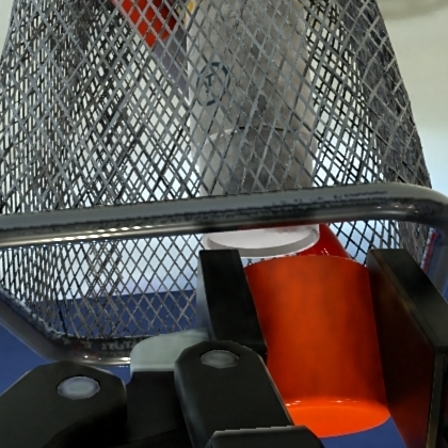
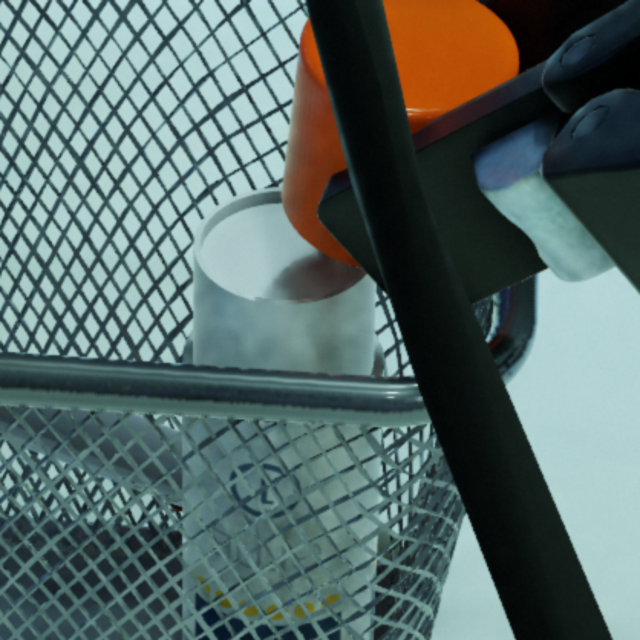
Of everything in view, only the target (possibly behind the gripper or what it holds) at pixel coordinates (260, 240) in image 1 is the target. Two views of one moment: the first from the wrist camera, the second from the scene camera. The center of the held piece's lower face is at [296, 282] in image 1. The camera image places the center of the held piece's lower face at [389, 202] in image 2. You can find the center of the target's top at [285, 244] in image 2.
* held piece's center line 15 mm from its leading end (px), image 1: [305, 363]
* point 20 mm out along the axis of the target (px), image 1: [268, 338]
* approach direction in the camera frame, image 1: [-0.02, -0.90, 0.43]
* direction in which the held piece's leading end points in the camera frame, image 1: [-0.02, -0.87, 0.49]
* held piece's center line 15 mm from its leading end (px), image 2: [401, 109]
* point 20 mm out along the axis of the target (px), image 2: [288, 121]
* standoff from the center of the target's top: 13.2 mm
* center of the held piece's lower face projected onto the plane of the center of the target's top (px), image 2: [385, 282]
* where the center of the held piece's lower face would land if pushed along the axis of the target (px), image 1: [290, 215]
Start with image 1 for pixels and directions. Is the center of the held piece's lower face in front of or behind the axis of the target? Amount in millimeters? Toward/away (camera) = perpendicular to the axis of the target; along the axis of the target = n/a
13.4 mm in front
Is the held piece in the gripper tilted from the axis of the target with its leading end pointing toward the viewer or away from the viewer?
away
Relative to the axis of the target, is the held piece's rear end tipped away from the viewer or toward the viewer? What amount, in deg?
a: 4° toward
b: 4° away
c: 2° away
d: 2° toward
a
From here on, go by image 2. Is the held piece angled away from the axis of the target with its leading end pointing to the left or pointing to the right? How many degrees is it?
4° left
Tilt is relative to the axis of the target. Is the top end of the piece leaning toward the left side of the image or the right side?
Right side
